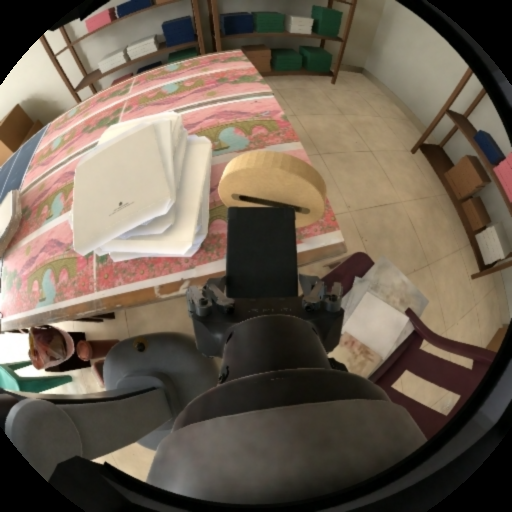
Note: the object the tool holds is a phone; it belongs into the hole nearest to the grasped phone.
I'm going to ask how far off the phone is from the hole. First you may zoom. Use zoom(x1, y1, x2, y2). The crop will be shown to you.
zoom(200, 150, 360, 310)
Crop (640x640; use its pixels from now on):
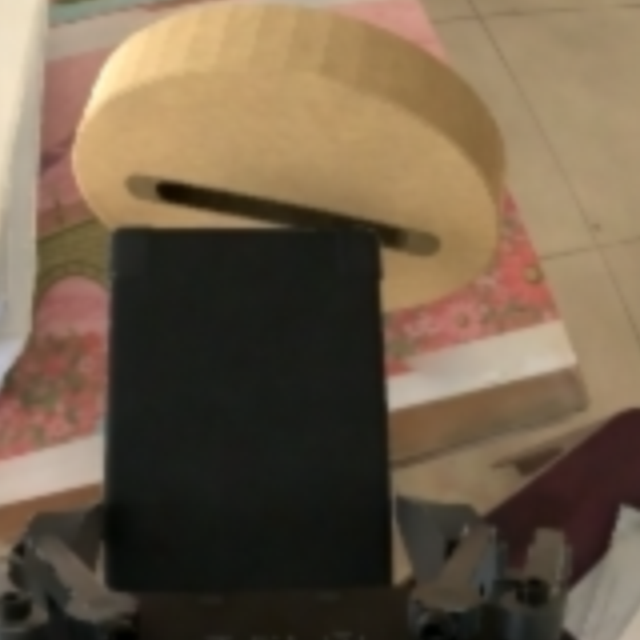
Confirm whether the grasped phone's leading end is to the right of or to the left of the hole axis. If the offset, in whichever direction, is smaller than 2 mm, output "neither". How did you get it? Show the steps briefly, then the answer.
Leading end at (244, 227), hole at (282, 214)
Gap along the axis ≈ 15.3 mm
Pushed straight in, it lands at (255, 186)
Its miss has a component of 32.7 px to the left
Scale that way ≈ 3.2 px/mm
Offset = 32.7 / 3.2 = 10.2 mm
Final answer: Left
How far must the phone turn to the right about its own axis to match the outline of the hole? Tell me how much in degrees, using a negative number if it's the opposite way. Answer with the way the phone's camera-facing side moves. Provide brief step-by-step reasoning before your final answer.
Across its leading end, its midline runs from (114, 228) to (374, 229)
Matched to the hole, that would run from (114, 229) to (374, 229)
So it's rolled about 1° to the right
Final answer: -1
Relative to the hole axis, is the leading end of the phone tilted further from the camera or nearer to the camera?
Nearer
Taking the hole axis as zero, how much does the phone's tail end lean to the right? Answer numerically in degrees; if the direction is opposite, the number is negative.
13
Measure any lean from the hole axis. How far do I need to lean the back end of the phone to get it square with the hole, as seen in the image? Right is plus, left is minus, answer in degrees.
-13°
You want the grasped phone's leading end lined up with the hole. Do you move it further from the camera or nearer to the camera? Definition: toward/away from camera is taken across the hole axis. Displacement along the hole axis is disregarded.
Further
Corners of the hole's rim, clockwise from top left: (154, 179), (413, 231), (405, 251), (156, 200)
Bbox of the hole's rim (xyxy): [154, 179, 413, 251]
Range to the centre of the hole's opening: 27.4 cm
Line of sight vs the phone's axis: 64 degrees
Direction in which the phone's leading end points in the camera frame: [-0.01, -0.98, 0.22]
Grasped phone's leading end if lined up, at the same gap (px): (273, 254)
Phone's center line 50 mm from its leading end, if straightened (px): (207, 380)
